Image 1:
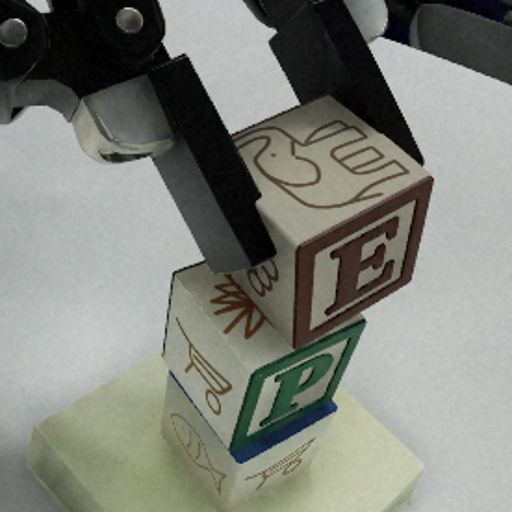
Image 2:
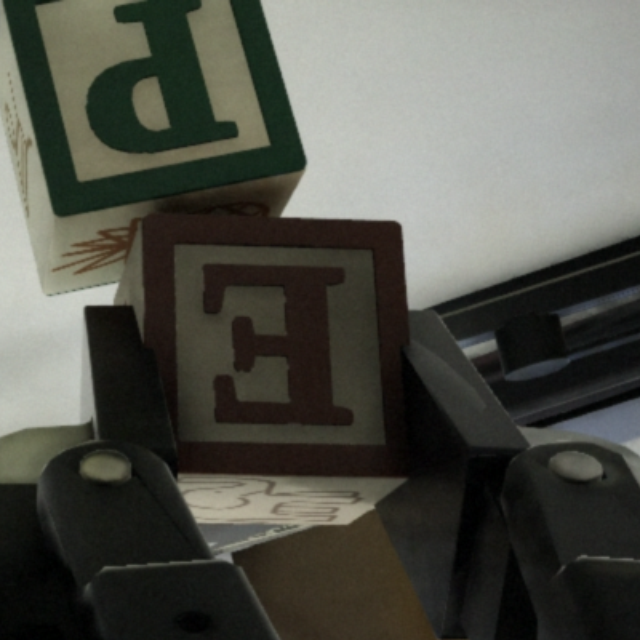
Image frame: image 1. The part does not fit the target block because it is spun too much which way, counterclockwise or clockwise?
clockwise

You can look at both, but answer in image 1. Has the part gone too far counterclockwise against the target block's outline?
No

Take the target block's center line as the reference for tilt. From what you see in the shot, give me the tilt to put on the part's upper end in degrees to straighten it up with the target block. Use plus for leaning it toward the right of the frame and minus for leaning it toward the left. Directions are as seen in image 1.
9.4°

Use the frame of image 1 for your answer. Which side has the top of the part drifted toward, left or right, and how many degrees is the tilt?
Left, 9.4°

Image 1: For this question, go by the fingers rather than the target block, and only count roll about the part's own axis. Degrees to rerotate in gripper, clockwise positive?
-2.3°

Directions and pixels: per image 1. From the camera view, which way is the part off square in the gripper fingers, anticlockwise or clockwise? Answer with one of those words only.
clockwise

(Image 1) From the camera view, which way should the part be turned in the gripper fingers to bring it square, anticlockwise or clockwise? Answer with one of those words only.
anticlockwise

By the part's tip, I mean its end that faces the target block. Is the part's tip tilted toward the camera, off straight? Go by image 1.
No.

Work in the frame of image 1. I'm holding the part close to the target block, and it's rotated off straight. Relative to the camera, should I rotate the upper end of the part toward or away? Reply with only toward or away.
away

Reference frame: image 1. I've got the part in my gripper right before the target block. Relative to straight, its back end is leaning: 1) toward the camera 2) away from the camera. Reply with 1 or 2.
1

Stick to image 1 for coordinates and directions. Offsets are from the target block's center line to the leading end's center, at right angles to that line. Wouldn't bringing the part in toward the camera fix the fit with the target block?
Yes

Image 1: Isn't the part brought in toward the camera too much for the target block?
No

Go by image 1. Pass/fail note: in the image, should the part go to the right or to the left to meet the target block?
To the left
